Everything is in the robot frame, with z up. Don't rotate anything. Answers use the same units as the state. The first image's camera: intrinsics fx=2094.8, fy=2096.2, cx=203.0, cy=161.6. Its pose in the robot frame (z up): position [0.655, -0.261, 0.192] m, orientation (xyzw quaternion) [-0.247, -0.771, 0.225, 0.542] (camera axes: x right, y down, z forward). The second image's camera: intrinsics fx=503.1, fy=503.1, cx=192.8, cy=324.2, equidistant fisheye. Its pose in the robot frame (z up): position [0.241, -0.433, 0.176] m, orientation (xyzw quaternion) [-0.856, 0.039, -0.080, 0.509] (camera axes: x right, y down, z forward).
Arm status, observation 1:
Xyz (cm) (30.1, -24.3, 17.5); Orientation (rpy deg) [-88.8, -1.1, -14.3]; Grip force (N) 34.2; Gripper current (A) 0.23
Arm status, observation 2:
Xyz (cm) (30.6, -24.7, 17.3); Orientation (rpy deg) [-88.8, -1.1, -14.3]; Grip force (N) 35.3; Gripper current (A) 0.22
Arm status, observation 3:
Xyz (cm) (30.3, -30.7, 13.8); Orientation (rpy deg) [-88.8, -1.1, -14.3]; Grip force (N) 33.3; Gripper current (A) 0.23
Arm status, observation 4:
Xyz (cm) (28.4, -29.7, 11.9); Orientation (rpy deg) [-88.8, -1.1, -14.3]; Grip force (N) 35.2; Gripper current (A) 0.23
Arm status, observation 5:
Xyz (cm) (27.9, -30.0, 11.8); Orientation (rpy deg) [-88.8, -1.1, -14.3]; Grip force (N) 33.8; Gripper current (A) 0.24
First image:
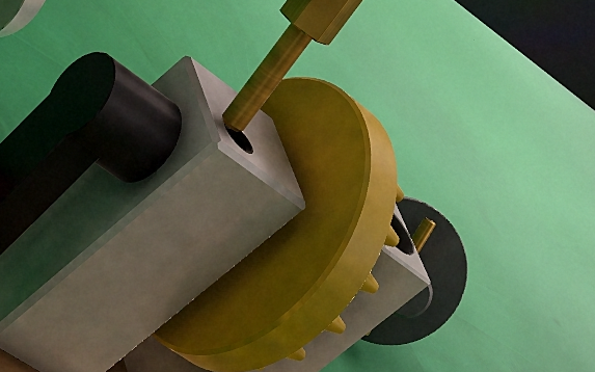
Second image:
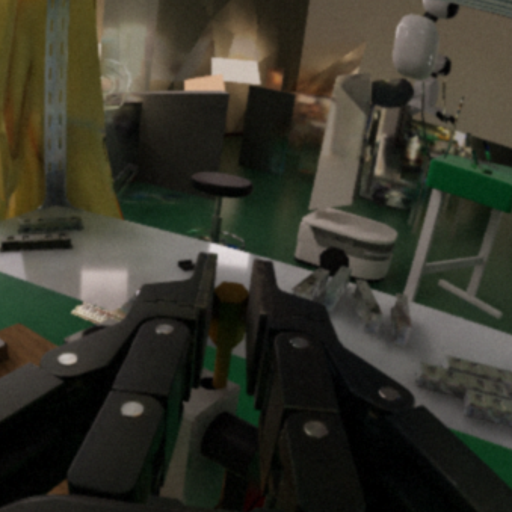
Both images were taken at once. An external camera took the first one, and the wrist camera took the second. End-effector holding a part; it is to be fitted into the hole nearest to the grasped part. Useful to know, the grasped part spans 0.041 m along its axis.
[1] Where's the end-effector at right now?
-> (27.9, -30.0, 11.8)
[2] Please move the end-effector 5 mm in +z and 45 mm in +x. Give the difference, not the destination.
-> (4.5, 0.0, 0.5)
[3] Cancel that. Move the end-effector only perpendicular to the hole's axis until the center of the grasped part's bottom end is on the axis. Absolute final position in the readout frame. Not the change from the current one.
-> (27.6, -29.8, 11.8)
